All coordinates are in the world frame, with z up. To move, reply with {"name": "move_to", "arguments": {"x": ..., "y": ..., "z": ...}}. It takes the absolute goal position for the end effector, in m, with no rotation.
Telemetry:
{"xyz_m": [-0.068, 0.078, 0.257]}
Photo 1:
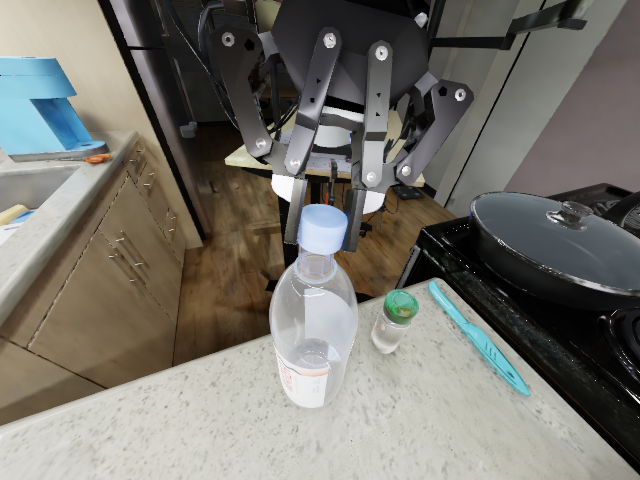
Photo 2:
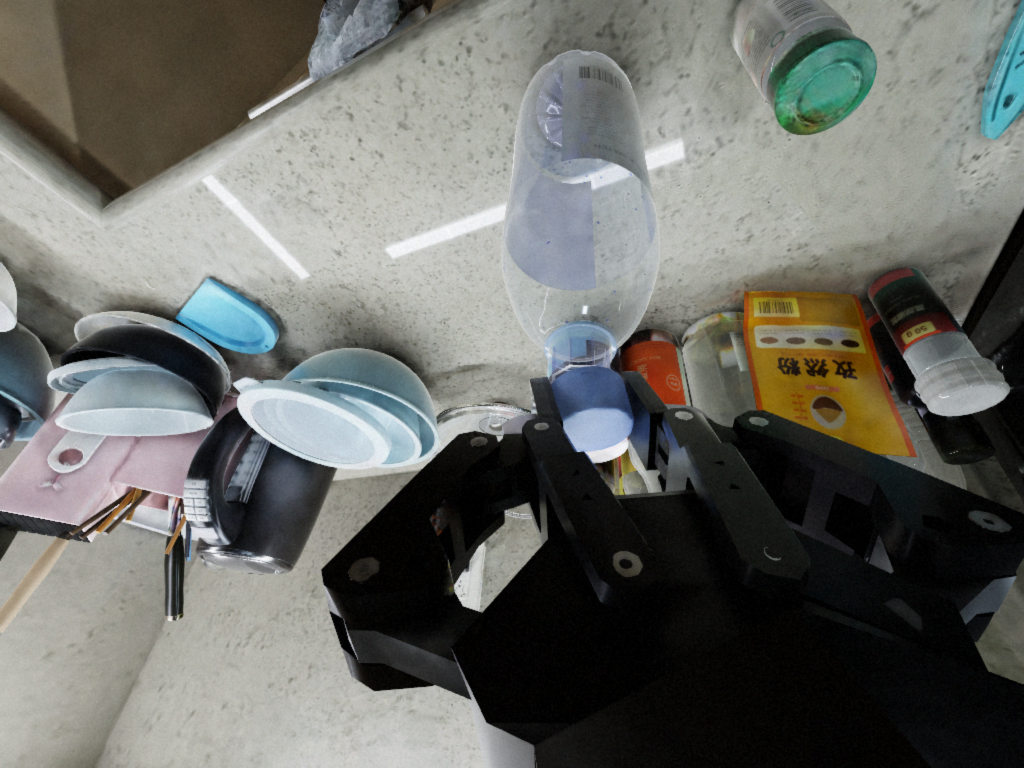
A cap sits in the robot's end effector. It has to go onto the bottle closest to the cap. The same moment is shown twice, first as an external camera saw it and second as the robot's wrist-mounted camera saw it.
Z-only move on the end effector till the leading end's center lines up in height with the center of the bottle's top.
{"name": "move_to", "arguments": {"x": -0.068, "y": 0.078, "z": 0.251}}
